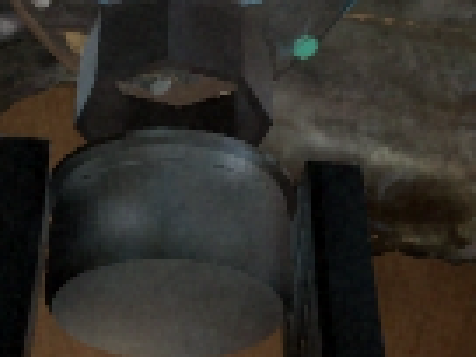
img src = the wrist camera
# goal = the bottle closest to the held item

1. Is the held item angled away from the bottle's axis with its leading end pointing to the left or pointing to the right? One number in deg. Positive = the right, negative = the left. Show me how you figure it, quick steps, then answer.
Leading end at (172, 196)
10 mm back along its center line: (169, 269)
If it were straight, that would be at (170, 266)
The difference has a component of 0.4 px to the left
At about 8.56 px/mm, that's 0.4 / 8.56 = 0.0 mm
Its rear end leans asin(0.0 / 10) = 0° that way
Answer: 0
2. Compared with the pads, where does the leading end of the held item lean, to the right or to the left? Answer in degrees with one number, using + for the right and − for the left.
0
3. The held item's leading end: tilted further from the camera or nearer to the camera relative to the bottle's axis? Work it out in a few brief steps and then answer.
If it were straight, the held item would be seen about 55° from end-on
It's seen about 59° from end-on
Its rear end leans 59 - 55 = 4° further from the camera, so its leading end points nearer to the camera
Answer: Nearer
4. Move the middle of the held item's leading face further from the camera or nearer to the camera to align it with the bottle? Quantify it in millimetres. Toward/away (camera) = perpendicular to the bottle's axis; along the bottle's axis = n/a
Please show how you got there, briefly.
Leading end at (172, 196), bottle at (173, 124)
Gap along the axis ≈ 7.7 mm
Pushed straight on, it lands at (173, 146)
Its miss has a component of 21.3 px further from the camera
Scale that way ≈ 4.93 px/mm
Offset = 21.3 / 4.93 = 4.3 mm
Answer: 4.3 mm nearer
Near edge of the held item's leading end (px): (174, 125)
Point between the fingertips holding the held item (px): (171, 194)
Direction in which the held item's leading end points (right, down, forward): [0.01, -0.83, 0.56]
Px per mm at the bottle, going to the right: 8.1
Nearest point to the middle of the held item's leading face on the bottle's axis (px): (172, 175)
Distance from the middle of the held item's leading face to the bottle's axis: 4.3 mm
